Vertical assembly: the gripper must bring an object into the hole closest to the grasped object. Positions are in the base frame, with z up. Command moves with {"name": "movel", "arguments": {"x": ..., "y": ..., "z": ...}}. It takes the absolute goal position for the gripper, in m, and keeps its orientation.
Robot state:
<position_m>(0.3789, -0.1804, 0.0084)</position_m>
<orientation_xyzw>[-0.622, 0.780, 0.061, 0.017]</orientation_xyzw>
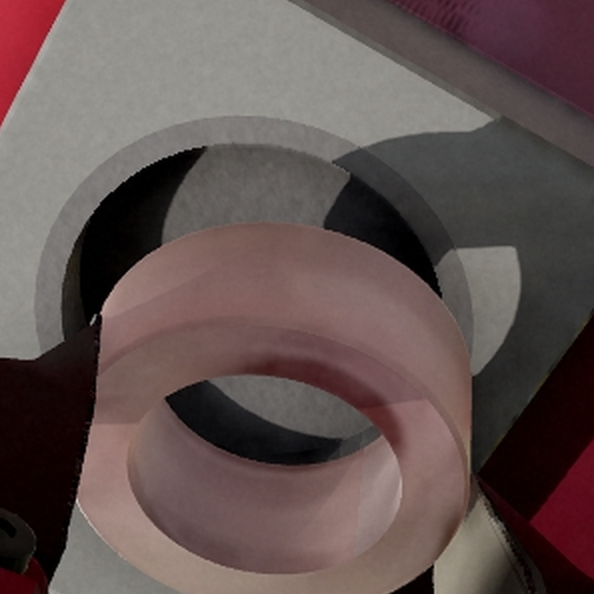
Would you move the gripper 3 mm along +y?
{"name": "movel", "arguments": {"x": 0.3789, "y": -0.1774, "z": 0.0084}}

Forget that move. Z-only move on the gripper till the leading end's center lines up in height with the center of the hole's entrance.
{"name": "movel", "arguments": {"x": 0.3789, "y": -0.1804, "z": -0.0028}}
